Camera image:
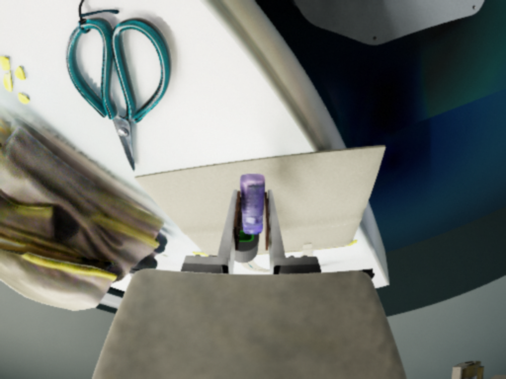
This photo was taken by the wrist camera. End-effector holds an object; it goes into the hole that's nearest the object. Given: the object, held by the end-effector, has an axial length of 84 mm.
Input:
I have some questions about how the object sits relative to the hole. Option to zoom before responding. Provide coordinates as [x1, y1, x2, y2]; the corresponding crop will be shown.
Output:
[200, 180, 300, 280]
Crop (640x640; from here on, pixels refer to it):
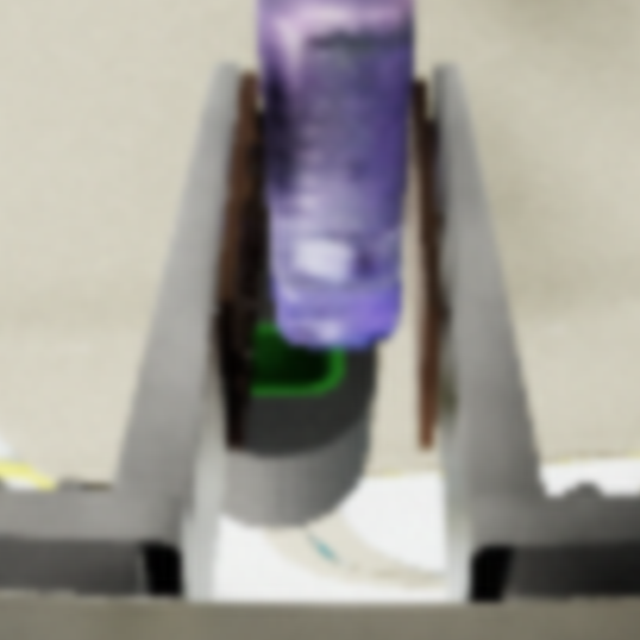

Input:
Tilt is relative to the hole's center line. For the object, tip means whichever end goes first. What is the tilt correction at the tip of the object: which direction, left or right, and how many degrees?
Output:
Left, 2°

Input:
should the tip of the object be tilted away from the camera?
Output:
yes

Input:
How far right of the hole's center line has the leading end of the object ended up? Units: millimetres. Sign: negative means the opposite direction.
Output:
11.7

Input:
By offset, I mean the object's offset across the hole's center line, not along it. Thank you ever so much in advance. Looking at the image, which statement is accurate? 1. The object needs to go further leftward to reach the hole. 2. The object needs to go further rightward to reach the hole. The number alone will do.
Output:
1

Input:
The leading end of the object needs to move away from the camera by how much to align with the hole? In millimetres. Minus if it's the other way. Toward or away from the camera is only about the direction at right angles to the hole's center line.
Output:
5.4

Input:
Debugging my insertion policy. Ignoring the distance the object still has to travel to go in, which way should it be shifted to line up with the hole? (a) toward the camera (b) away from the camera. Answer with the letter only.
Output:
b
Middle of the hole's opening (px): (272, 358)
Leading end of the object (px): (338, 324)
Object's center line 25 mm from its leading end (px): (337, 243)

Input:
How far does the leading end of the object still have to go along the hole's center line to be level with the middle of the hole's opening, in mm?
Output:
Unclear from this far: about 12 to 42 mm. A closer look would settle it.
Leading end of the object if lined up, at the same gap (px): (271, 295)
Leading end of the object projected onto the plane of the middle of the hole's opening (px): (334, 385)
